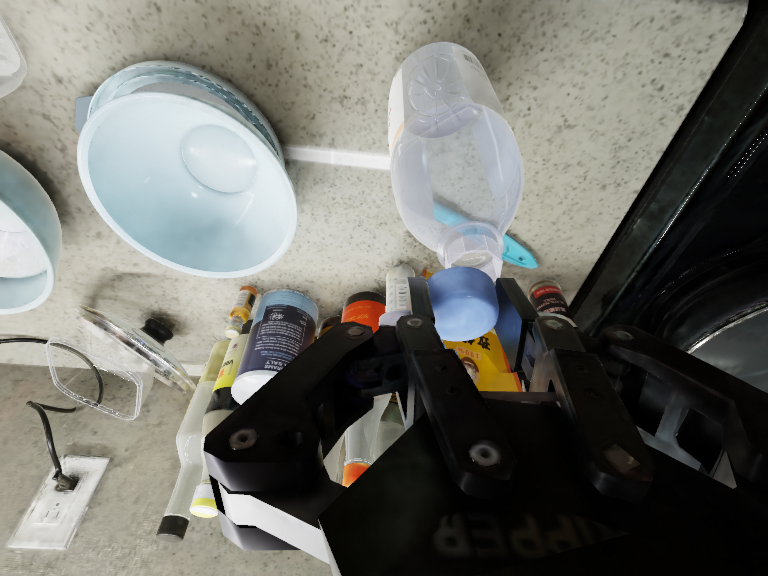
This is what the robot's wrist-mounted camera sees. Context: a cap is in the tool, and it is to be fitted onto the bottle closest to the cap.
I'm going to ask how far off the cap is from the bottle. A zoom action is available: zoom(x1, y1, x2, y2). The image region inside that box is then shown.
zoom(370, 170, 550, 350)
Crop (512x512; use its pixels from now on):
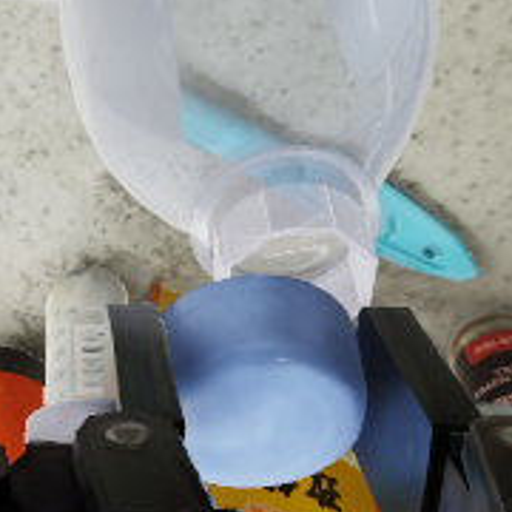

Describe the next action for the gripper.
Move the cap 9.3 mm right and 5.7 mm farther from the camera. Then guide it straight on.
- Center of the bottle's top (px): (296, 287)
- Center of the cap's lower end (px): (247, 350)
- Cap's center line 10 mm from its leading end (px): (255, 400)
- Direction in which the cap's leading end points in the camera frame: [0.01, -0.72, 0.70]
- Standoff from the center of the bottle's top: 17.9 mm
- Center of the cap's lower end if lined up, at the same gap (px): (313, 365)
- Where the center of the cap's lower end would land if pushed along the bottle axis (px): (235, 272)
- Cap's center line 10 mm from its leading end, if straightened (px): (254, 398)
